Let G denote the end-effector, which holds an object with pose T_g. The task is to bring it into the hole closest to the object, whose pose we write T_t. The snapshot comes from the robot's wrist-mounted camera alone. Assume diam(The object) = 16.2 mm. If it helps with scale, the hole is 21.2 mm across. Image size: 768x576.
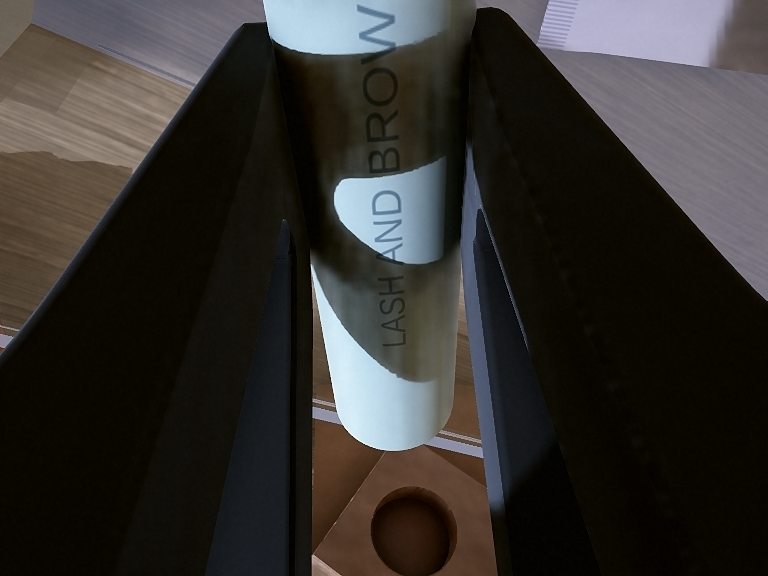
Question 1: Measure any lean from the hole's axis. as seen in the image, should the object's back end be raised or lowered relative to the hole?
it should be lowered.

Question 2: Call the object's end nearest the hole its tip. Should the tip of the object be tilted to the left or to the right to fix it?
The tip should be tilted to the left.

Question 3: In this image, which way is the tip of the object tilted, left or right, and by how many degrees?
Right, 8.6 degrees

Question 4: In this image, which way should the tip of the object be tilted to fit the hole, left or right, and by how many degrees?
Left, 8.6 degrees

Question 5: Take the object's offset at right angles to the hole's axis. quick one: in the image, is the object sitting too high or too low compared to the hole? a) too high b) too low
b

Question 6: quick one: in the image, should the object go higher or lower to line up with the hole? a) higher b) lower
a

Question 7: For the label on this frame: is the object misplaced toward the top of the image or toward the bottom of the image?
Bottom

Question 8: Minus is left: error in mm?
-14.4 mm

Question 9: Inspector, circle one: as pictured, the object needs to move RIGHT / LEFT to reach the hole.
Right

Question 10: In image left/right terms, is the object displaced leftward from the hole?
Yes
